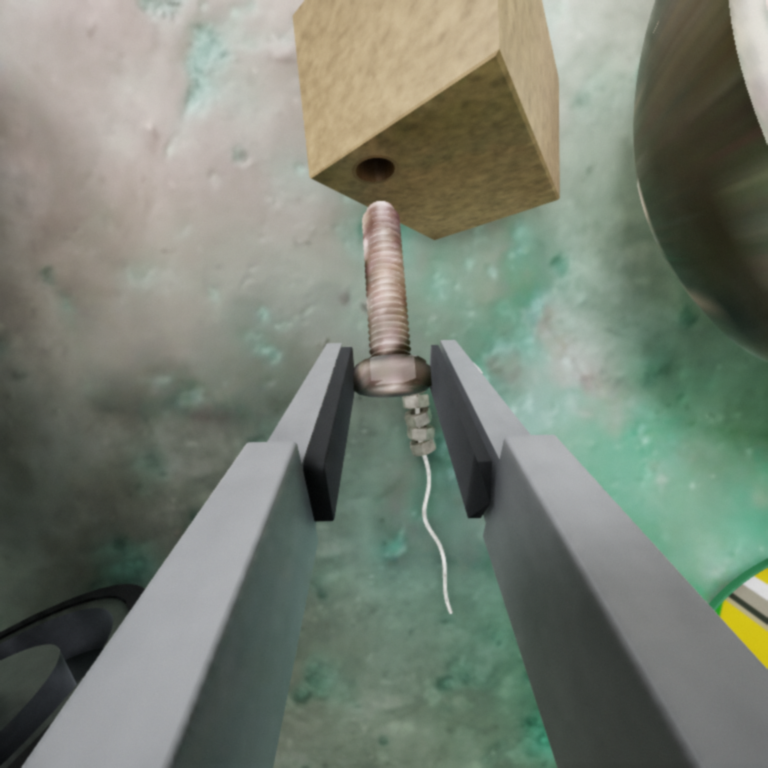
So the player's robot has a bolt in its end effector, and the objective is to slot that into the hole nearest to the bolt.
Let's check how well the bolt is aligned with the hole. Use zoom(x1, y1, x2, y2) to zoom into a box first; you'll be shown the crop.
zoom(260, 90, 510, 340)
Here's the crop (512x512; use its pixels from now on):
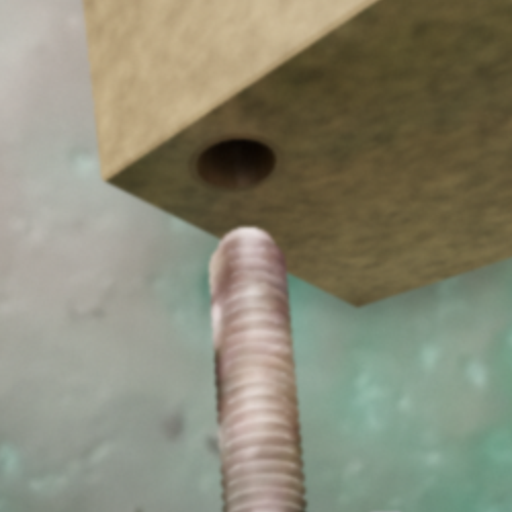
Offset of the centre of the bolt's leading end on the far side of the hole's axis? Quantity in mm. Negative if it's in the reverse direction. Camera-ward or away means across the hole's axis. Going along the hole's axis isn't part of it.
-3.5
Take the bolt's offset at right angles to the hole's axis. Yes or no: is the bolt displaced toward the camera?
Yes
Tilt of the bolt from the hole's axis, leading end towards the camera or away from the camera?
Away
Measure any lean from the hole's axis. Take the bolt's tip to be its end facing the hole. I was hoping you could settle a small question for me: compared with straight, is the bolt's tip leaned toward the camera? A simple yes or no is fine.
No
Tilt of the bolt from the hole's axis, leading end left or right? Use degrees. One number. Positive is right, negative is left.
0.5
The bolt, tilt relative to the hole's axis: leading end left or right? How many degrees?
Right, 0.5°
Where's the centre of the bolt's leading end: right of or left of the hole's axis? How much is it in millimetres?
Right, 0.5 mm
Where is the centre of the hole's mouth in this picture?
(236, 165)
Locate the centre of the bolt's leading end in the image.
(246, 251)
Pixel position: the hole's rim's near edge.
(233, 139)
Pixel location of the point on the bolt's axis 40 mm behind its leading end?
(263, 495)
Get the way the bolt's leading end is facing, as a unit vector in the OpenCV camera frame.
[-0.06, -0.97, 0.22]
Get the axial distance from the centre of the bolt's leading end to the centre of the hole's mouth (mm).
14.3 mm
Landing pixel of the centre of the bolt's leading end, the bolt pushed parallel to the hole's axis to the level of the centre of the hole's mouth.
(238, 150)
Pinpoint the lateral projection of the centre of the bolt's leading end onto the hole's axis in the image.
(243, 261)
